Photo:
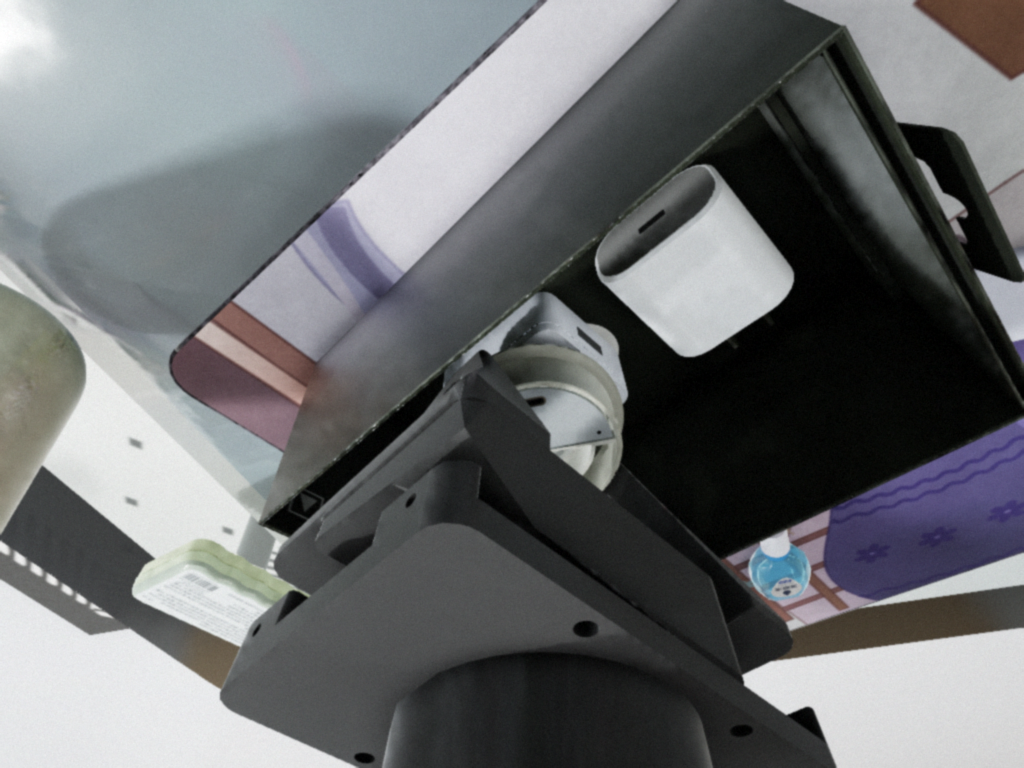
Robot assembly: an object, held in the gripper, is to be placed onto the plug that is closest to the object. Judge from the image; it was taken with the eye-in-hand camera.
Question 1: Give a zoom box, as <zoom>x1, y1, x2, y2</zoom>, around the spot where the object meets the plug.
<zoom>340, 200, 670, 530</zoom>
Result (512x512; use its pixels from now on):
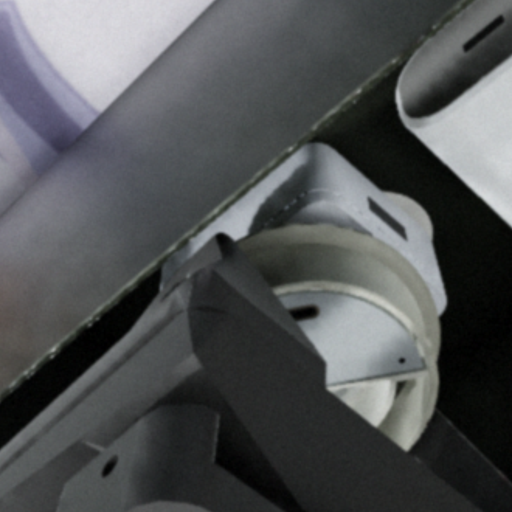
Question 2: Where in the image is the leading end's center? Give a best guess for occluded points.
(304,342)
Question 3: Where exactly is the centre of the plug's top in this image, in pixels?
(300,320)
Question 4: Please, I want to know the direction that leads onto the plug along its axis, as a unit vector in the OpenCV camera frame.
[-0.03, -0.66, 0.75]
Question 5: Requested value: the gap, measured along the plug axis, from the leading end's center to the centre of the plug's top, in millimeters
10.0
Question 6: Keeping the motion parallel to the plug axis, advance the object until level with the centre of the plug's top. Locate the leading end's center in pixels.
(301,310)
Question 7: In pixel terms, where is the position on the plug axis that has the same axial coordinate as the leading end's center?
(303,352)
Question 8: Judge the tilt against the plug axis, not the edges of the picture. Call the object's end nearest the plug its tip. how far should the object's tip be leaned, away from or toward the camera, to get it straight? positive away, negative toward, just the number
-12°
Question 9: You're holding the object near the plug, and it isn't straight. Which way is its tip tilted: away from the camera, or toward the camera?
away
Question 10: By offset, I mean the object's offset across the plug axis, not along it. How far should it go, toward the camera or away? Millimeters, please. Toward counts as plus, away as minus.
-2.8 mm
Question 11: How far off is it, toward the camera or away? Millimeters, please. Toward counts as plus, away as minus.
+2.8 mm
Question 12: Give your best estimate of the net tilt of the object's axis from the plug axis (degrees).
12
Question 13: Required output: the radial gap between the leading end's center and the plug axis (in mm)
2.9
